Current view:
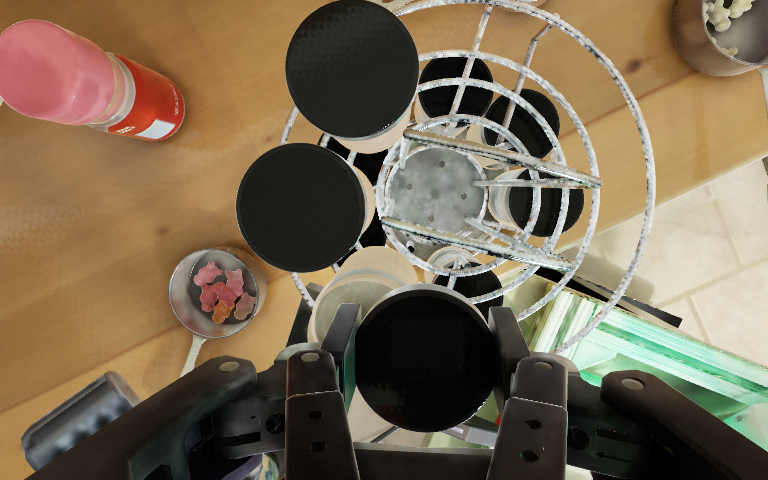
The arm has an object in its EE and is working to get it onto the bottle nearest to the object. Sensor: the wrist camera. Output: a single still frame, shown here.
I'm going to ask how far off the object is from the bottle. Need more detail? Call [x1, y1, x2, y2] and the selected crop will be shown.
[240, 90, 630, 480]
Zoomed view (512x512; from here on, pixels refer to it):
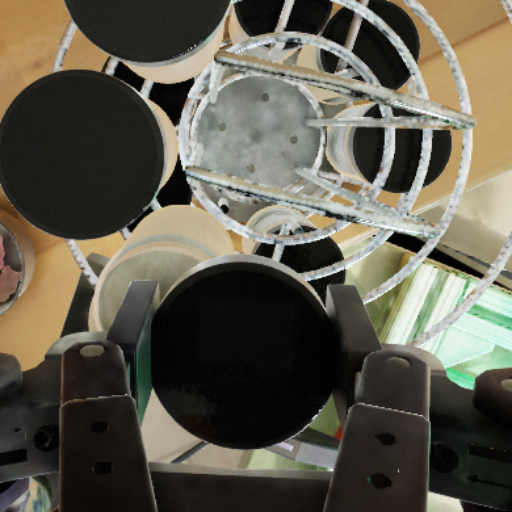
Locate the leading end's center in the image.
(241, 342)
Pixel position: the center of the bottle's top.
(166, 310)
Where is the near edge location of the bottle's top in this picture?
(168, 245)
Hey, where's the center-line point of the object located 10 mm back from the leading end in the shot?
(241, 354)
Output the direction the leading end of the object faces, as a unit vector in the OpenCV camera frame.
[0.10, -0.07, 0.99]
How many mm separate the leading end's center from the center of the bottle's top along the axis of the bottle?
23.3 mm
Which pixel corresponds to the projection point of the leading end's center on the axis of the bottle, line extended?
(159, 336)
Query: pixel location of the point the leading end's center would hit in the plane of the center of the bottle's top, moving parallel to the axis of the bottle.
(237, 315)
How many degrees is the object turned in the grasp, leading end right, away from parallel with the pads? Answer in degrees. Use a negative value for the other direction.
1
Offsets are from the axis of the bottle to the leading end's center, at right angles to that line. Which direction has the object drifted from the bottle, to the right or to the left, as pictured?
It has drifted to the right.
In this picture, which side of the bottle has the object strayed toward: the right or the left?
It has strayed toward the right.
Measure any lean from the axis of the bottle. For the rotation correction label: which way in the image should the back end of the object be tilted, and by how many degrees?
Right, 4°
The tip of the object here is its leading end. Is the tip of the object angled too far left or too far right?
Too far right
